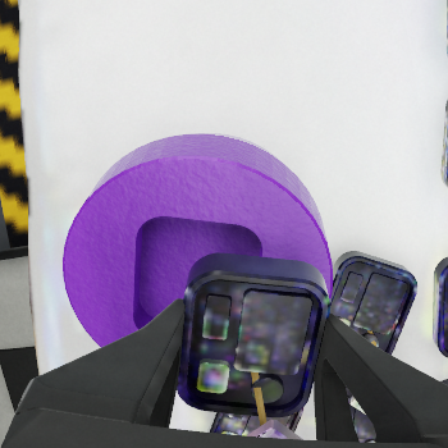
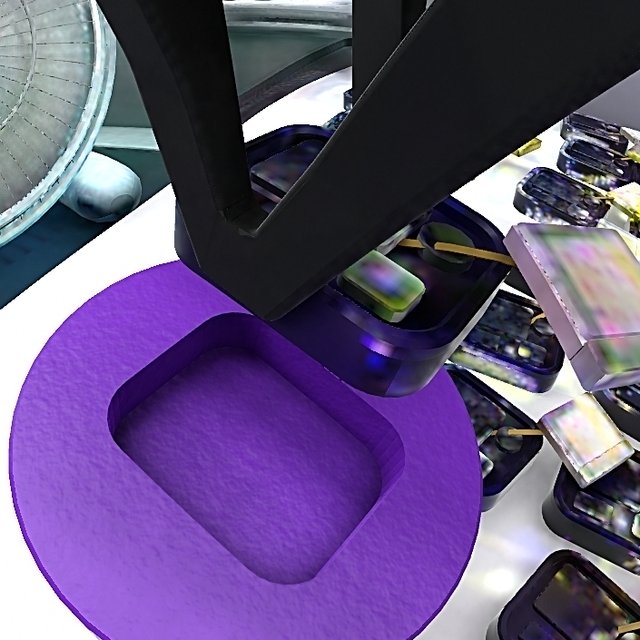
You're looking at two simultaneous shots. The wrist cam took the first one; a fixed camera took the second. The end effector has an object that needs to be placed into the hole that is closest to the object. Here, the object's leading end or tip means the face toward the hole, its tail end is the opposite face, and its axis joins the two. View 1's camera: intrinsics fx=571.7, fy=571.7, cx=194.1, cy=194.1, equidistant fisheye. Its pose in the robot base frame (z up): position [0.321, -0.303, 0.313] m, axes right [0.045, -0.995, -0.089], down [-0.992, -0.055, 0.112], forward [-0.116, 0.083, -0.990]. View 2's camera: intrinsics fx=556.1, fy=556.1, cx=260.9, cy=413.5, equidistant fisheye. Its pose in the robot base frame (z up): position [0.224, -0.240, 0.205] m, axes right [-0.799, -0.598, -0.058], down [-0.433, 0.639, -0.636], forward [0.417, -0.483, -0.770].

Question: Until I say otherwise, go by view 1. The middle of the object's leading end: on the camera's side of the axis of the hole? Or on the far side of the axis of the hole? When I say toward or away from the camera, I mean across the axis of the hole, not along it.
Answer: Camera's side
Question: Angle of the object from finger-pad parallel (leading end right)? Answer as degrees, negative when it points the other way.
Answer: 0
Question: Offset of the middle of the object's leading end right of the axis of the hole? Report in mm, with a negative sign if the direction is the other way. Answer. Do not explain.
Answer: 19.0
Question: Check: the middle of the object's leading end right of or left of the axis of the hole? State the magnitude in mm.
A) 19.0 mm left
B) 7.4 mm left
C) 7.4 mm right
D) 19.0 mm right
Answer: D
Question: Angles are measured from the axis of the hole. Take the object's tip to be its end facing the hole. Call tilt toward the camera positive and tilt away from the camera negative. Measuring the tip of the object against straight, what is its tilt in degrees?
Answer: -4°
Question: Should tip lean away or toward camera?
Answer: toward
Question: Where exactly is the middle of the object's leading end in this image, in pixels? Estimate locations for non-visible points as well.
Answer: [250, 327]
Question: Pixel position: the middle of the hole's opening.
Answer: [195, 286]
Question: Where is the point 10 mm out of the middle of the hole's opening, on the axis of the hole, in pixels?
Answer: [192, 302]
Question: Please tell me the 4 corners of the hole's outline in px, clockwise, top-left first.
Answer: [137, 212], [266, 227], [246, 351], [132, 337]
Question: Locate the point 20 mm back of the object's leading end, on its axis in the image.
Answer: [250, 367]
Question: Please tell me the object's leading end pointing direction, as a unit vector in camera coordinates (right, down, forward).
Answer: [0.08, -0.34, 0.94]
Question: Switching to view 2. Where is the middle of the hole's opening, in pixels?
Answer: [261, 433]
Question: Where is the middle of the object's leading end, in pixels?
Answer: [336, 266]
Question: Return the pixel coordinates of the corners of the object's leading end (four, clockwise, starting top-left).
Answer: [150, 246], [295, 165], [499, 294], [393, 425]
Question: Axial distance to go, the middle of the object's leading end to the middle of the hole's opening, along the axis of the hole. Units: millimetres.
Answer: 28.1 mm
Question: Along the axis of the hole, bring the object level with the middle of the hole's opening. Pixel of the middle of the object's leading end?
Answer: [299, 359]
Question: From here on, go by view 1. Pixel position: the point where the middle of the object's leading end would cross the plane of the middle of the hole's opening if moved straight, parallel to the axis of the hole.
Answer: [251, 279]
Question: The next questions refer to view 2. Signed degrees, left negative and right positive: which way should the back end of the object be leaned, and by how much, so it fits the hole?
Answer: +3°
